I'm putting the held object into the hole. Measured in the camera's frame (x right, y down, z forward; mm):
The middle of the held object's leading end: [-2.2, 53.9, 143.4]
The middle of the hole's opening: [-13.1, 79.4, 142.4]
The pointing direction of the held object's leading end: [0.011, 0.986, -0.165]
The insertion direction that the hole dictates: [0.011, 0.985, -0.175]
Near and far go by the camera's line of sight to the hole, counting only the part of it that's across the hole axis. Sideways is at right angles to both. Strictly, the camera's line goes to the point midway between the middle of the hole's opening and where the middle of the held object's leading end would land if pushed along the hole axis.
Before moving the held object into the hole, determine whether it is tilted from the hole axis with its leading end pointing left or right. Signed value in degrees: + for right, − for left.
0
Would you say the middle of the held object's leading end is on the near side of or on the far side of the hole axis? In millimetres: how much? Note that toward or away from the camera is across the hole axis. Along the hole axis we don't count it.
4.0 mm to the near side
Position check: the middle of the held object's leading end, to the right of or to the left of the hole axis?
Right
